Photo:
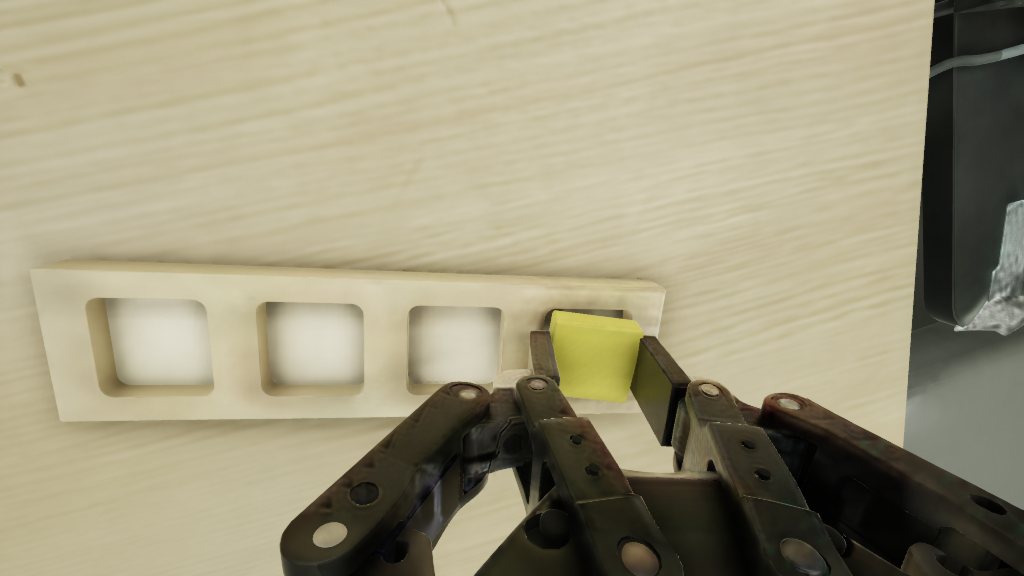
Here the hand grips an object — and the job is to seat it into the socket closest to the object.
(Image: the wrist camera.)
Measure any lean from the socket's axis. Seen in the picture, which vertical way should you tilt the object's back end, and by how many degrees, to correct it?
Up, 3°
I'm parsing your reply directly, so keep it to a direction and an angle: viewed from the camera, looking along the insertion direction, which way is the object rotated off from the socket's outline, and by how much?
clockwise 4°
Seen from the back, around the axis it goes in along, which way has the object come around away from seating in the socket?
Clockwise
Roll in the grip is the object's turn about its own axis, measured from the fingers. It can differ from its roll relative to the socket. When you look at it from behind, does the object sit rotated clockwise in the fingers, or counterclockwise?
clockwise
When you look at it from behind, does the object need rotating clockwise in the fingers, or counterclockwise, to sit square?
counterclockwise
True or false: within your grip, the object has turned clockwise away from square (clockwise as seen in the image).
True
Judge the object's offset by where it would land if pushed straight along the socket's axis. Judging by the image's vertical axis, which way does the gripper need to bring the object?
Down
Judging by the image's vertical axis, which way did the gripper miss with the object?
Up
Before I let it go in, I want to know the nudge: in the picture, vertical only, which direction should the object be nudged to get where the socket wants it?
Down
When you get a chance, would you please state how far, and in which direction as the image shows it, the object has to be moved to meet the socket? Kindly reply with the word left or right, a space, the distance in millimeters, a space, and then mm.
right 1.3 mm
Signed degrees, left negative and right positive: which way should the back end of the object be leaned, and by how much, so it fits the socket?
+7°
